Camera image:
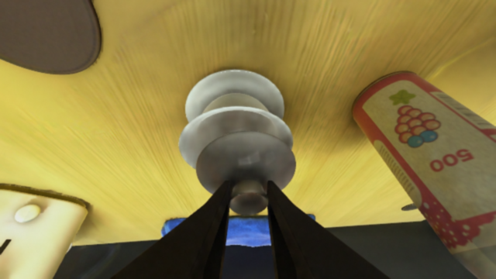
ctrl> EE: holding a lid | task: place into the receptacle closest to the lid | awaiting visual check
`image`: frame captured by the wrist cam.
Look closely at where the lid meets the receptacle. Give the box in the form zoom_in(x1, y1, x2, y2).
zoom_in(160, 49, 390, 279)
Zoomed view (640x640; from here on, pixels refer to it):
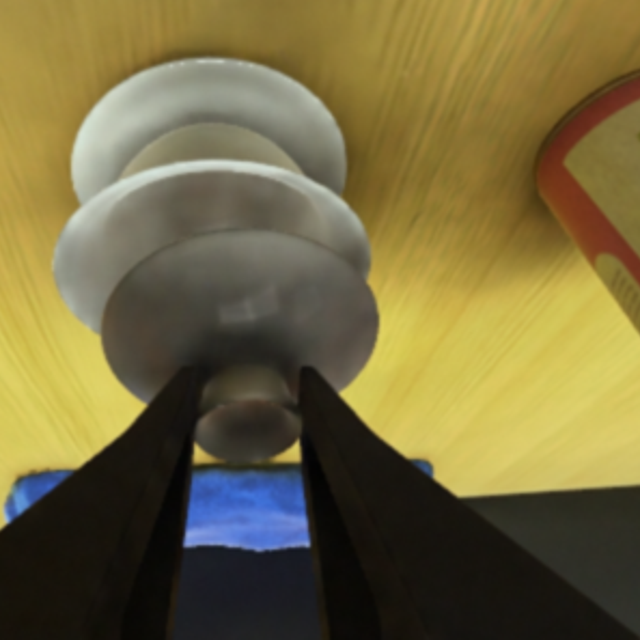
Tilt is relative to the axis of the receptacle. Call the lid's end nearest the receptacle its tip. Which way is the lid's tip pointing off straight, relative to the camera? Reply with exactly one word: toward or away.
away
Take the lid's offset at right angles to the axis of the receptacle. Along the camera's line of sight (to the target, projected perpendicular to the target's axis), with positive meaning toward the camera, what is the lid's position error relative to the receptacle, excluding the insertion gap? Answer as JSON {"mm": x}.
{"mm": -5.9}
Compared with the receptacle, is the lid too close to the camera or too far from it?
Too far
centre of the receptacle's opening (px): (215,285)
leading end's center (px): (241,339)
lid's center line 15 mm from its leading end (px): (244,383)
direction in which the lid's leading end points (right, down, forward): [-0.06, -0.59, 0.80]
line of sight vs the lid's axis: 47 deg
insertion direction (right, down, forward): [-0.08, -0.74, 0.67]
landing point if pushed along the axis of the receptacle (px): (238,296)
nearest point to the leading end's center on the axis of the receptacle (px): (217,328)
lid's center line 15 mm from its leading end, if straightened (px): (245,390)
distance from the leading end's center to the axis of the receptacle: 8.6 mm
